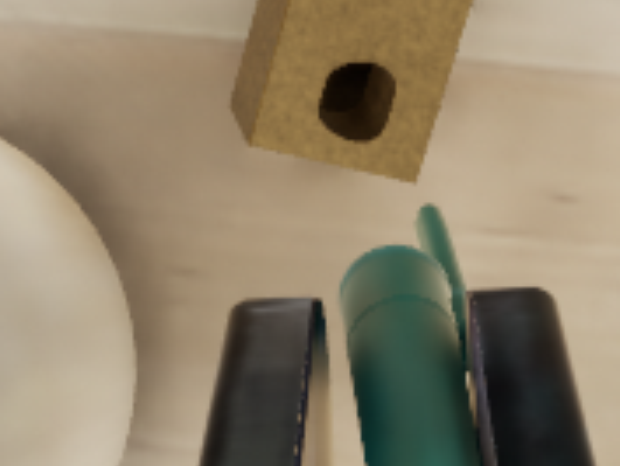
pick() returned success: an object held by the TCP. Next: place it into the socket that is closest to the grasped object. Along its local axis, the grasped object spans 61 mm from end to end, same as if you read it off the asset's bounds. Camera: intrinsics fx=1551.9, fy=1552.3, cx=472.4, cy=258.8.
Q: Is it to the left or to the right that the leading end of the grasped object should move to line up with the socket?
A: left
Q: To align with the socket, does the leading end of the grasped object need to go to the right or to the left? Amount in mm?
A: left, 1 mm
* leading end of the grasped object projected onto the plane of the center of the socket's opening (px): (364, 130)
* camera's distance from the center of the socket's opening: 18.7 cm
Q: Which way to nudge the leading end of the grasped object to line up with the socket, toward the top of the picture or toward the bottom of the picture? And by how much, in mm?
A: up, 4 mm
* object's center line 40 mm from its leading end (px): (466, 399)
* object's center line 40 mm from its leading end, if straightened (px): (546, 379)
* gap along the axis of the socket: 33 mm
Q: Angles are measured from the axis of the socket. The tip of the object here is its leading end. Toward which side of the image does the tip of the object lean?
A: Right
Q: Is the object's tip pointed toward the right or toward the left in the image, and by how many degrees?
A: Toward the right, 9°
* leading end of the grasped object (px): (427, 216)
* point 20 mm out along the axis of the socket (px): (392, 148)
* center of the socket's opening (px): (356, 101)
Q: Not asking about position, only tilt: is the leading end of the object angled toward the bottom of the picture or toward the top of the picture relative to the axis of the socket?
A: up
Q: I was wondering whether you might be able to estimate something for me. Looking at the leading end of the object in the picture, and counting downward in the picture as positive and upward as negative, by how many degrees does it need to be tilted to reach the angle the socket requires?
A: +2°
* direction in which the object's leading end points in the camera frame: [-0.10, -0.38, 0.92]
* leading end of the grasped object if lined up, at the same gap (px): (419, 183)
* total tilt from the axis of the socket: 9°
